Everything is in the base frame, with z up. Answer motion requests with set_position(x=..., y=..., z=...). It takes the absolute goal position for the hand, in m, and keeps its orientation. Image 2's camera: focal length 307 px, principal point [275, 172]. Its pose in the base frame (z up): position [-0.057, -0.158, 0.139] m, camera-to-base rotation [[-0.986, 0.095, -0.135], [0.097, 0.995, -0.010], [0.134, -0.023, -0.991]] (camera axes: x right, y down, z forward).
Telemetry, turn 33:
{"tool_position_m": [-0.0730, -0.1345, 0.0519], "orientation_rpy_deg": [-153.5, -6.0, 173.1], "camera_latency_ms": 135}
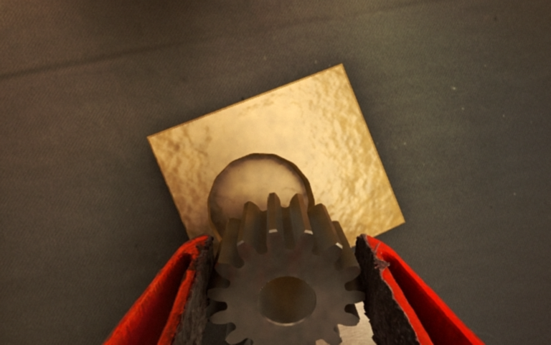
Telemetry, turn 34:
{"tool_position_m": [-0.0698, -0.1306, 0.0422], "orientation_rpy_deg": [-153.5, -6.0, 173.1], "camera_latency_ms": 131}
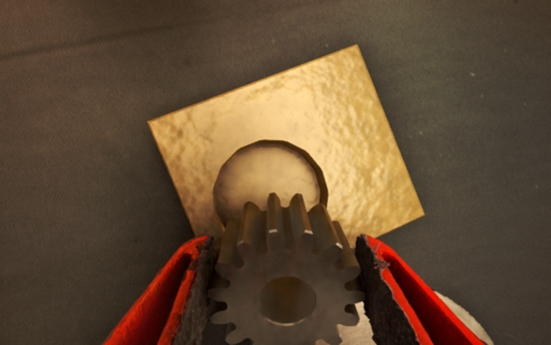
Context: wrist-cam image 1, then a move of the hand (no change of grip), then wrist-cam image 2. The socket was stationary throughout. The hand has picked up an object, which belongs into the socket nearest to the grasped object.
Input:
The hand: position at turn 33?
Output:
[-0.0730, -0.1345, 0.0519]
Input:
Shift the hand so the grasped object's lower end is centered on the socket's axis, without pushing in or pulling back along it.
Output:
set_position(x=-0.0691, y=-0.1478, z=0.0422)
